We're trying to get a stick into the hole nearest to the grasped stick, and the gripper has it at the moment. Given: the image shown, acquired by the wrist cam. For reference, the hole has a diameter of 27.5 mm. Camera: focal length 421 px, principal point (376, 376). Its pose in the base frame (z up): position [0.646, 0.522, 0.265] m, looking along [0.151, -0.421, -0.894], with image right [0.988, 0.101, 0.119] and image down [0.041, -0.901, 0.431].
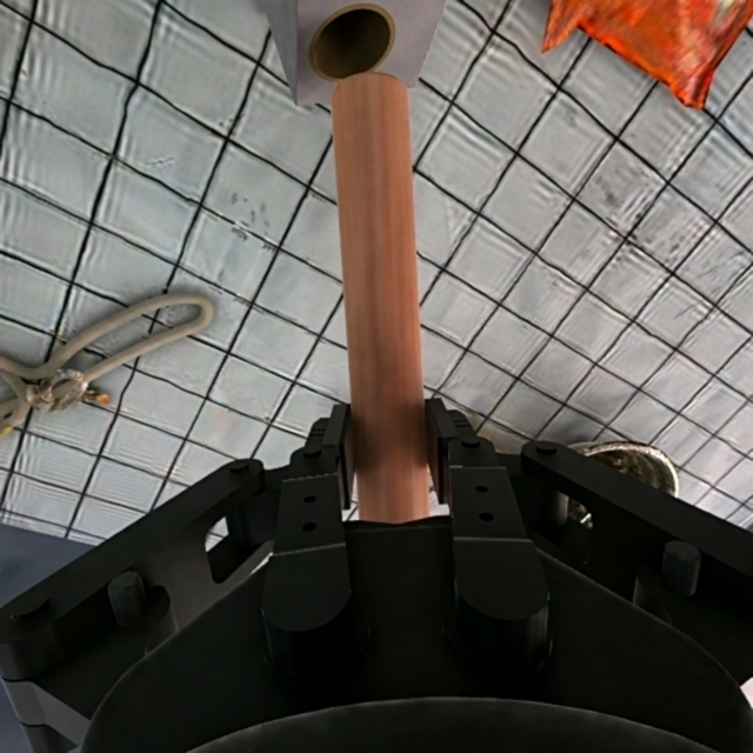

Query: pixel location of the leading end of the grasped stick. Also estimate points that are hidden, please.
(368, 94)
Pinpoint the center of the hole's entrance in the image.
(352, 46)
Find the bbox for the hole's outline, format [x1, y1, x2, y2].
[313, 8, 390, 78]
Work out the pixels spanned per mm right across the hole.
3.0
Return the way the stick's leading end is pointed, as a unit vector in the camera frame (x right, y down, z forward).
[-0.06, -0.99, -0.09]
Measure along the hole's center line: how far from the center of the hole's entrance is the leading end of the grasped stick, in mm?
20 mm
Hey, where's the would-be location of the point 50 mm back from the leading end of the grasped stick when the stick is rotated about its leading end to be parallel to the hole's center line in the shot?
(415, 234)
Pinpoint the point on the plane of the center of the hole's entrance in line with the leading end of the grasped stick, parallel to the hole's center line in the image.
(350, 38)
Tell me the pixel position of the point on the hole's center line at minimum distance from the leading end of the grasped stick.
(370, 101)
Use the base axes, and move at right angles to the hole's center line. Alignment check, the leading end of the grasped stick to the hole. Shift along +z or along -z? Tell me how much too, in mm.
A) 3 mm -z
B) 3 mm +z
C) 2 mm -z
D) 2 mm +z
A
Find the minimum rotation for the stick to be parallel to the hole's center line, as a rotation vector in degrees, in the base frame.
[-9, 4, 13]
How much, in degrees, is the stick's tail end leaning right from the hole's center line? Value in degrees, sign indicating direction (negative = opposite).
-15
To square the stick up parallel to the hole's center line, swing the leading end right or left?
left
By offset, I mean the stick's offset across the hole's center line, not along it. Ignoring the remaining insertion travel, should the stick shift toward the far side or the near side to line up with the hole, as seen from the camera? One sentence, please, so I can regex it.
It should shift toward the far side.
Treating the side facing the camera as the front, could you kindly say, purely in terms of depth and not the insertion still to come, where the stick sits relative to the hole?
In front of it
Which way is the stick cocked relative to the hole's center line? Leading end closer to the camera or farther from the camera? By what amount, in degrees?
closer, 5 degrees
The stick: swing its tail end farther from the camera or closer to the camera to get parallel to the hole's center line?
closer
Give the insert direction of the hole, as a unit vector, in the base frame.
[-0.34, 0.81, -0.48]
